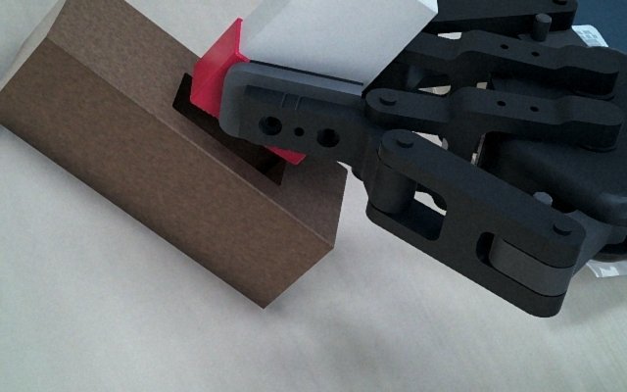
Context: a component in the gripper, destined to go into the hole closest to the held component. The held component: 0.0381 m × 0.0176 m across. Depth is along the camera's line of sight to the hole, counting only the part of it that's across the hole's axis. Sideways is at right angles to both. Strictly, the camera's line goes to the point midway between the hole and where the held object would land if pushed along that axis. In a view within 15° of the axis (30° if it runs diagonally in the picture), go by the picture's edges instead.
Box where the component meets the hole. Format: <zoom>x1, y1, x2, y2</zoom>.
<zoom>130, 0, 440, 310</zoom>
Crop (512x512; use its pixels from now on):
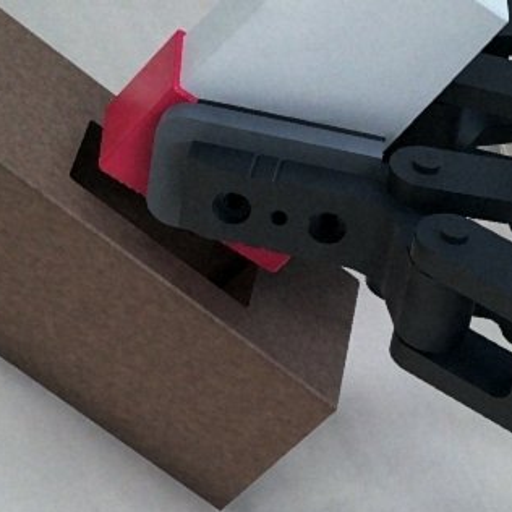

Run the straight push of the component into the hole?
No. Turn the component 9° clockwise, as seen from its rear end. Then slide it straight in.

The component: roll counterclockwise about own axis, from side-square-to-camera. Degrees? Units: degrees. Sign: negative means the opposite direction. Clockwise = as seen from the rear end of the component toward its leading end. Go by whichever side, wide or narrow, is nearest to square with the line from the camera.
24

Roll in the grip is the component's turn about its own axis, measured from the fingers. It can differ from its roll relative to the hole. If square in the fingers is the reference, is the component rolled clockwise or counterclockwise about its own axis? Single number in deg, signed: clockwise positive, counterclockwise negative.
-9
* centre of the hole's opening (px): (168, 213)
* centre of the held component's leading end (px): (189, 191)
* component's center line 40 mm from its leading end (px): (332, 45)
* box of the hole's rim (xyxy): [68, 118, 263, 309]
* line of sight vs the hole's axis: 58°
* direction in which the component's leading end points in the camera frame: [-0.62, 0.58, 0.53]
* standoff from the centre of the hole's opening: 6.3 mm
